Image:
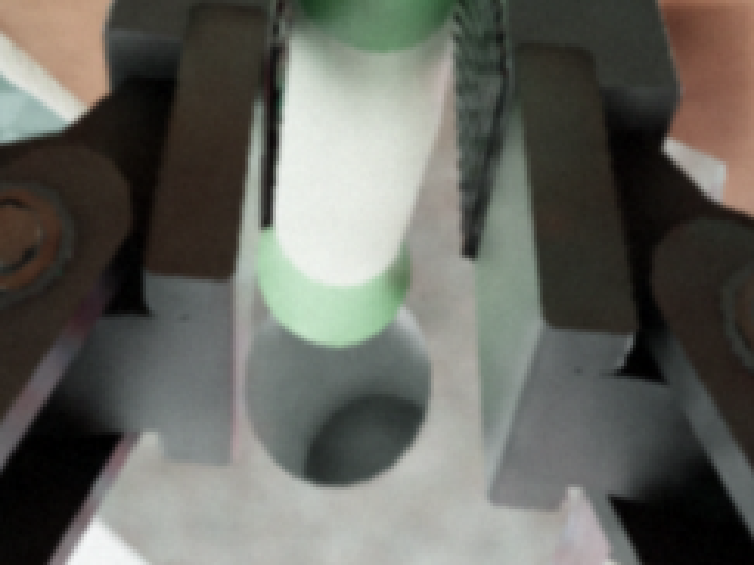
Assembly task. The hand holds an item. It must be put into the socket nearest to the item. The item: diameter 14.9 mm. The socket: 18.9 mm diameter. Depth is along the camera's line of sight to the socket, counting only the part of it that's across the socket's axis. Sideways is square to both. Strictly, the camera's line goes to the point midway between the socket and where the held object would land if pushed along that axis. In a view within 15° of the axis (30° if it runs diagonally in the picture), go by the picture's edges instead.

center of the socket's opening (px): (336, 376)
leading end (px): (331, 270)
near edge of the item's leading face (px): (361, 346)
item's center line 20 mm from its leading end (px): (345, 178)
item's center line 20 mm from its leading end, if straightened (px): (294, 170)
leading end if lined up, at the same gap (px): (319, 336)
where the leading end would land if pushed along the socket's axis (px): (347, 312)
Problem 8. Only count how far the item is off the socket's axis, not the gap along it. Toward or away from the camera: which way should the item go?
Toward the camera
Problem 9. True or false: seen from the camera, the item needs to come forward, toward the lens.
True
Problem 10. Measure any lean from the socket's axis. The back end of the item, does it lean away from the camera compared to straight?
No
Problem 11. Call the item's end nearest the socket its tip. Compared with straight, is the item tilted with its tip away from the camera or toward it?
It's tilted with its tip away from the camera.
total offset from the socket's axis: 6.1 mm
